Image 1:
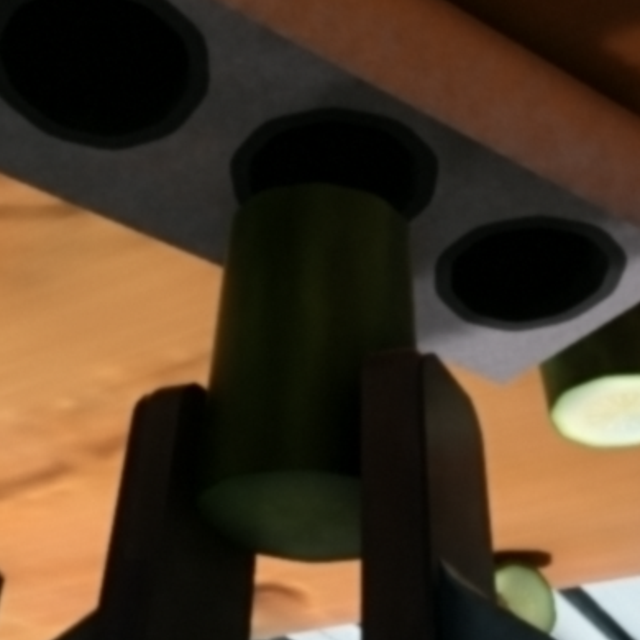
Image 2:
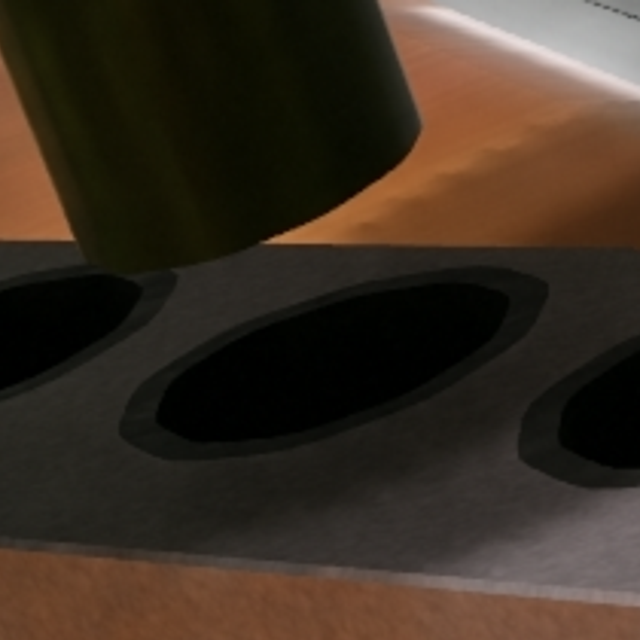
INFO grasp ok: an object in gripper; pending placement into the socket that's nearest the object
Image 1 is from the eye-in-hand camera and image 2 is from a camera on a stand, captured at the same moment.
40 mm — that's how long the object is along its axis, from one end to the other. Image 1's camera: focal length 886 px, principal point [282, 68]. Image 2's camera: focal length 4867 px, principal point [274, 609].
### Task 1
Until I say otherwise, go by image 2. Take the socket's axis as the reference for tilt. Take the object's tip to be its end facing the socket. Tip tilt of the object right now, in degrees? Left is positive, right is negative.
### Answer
-2.4°
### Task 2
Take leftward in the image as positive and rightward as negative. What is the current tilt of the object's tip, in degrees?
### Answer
-2.4°
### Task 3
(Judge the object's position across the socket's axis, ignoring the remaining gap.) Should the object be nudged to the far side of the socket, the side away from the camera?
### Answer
No
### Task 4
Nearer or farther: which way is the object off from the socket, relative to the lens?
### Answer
Farther
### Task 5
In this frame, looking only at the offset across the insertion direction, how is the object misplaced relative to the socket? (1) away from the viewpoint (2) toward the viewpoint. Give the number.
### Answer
1
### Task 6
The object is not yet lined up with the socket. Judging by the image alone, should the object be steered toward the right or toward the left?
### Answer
Toward the right
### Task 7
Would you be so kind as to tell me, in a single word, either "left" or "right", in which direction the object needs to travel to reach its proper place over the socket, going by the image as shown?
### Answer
right
